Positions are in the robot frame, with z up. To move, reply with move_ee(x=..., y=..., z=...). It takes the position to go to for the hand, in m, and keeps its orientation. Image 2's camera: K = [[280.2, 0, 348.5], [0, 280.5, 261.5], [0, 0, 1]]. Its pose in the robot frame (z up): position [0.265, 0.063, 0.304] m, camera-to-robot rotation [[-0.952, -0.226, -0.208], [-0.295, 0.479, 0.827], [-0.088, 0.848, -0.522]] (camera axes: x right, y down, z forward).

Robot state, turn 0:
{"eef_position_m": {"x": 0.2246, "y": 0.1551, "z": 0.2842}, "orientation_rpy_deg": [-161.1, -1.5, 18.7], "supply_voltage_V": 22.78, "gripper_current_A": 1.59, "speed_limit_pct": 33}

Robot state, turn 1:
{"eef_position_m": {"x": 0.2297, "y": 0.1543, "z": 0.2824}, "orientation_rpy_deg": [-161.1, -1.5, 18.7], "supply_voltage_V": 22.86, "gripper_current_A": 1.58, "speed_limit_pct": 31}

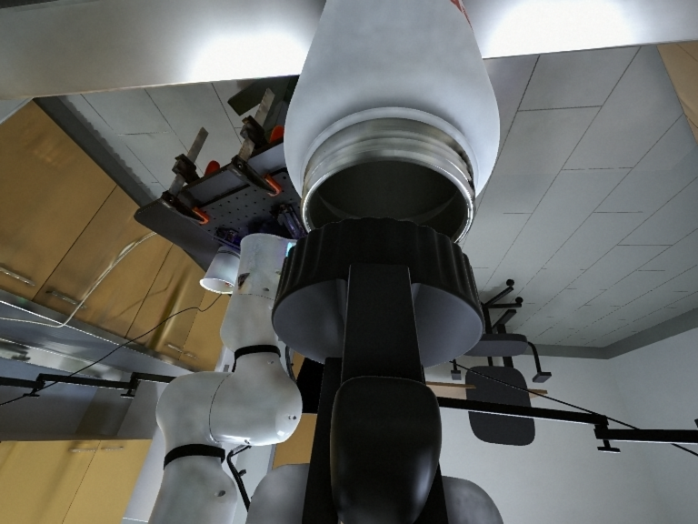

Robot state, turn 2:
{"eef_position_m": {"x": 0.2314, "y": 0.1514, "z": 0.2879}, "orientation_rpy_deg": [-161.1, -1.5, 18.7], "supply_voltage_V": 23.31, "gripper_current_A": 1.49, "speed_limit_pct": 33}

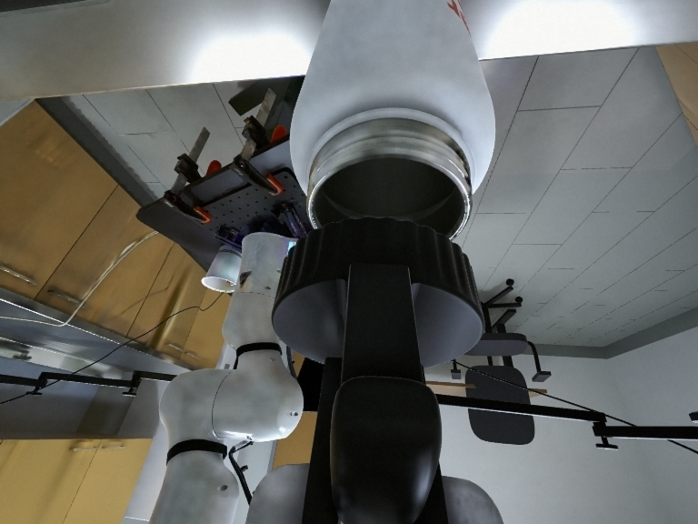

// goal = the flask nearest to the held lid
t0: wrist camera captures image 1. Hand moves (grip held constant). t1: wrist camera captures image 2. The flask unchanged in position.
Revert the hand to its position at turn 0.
move_ee(x=0.2246, y=0.1551, z=0.2842)
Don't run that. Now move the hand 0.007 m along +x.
move_ee(x=0.2384, y=0.1514, z=0.2879)
